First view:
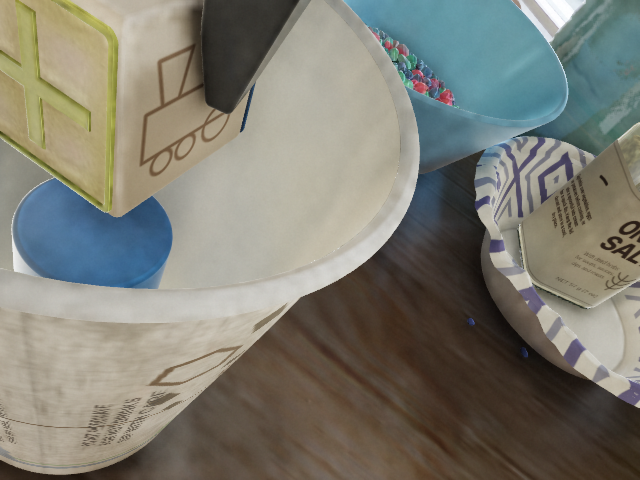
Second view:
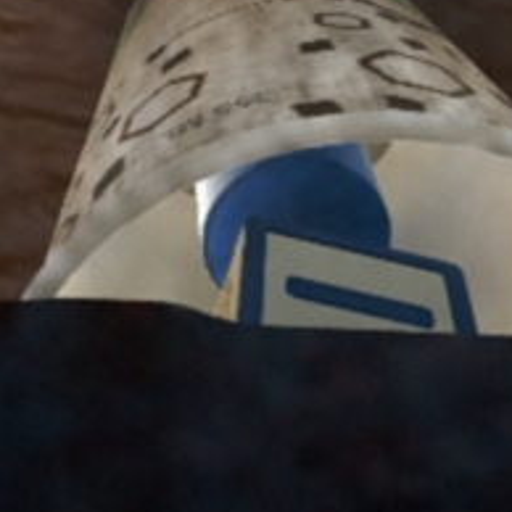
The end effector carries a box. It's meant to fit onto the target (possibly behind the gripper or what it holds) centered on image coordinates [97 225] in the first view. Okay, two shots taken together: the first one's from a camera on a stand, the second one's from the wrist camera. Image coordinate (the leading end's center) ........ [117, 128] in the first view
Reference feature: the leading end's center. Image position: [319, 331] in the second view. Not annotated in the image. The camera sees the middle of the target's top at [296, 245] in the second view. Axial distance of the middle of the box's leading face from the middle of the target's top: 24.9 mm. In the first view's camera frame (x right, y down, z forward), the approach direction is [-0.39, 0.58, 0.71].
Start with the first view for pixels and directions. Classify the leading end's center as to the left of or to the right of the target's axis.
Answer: right

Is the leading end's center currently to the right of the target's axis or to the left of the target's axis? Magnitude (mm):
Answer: right, 0.9 mm

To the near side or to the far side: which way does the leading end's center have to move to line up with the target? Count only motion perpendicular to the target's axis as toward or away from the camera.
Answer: near side

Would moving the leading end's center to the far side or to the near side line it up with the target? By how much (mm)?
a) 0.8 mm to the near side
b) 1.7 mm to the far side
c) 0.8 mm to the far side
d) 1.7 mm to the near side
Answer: d

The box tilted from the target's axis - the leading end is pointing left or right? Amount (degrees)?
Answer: right, 6 deg

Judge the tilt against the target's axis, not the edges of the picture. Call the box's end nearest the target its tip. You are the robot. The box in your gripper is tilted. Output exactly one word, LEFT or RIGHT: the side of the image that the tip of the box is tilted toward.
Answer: RIGHT
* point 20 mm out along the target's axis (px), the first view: [107, 154]
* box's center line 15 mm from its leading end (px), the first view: [119, 48]
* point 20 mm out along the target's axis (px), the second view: [313, 322]
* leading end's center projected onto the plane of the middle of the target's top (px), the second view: [298, 234]
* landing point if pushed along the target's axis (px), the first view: [103, 219]
